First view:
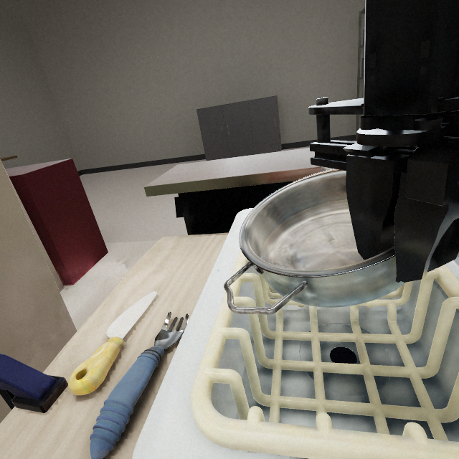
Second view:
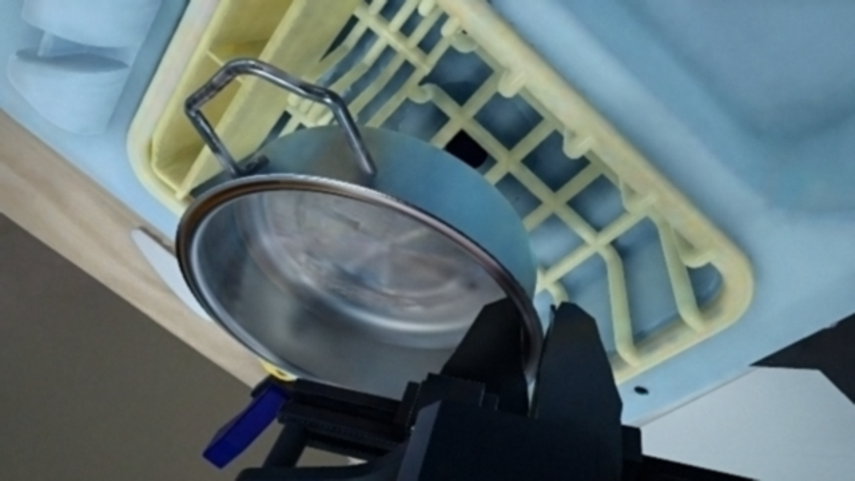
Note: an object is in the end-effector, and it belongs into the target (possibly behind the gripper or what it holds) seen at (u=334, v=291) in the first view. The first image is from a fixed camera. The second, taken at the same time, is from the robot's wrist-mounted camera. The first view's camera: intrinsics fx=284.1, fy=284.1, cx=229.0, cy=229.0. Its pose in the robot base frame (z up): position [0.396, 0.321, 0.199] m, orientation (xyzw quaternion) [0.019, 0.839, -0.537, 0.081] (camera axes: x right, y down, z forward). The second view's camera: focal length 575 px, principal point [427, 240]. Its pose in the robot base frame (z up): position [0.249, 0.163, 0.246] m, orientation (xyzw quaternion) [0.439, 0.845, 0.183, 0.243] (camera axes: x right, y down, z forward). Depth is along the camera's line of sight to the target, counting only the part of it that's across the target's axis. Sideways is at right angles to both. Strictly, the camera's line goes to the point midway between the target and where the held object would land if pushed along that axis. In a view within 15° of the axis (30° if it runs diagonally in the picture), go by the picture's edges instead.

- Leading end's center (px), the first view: [335, 251]
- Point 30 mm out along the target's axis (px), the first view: [333, 246]
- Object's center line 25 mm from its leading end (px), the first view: [326, 217]
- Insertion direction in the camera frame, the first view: [0.16, 0.90, 0.41]
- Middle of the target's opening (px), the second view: [433, 246]
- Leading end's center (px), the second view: [387, 241]
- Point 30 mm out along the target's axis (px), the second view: [408, 301]
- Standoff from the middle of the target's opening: 18.0 mm
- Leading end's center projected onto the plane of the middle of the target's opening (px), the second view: [404, 212]
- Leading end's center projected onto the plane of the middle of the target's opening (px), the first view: [335, 276]
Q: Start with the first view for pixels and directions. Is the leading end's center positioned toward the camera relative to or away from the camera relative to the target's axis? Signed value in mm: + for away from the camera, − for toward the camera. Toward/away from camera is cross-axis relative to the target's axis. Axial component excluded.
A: 15.3
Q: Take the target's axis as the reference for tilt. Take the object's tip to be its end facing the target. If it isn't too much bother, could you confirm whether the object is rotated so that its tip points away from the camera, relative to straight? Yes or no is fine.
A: Yes
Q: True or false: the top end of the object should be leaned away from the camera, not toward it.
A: True
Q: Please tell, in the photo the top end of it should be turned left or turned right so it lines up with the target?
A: right
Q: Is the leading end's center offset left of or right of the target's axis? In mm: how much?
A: Right, 0.8 mm
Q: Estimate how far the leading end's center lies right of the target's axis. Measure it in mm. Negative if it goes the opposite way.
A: 0.8
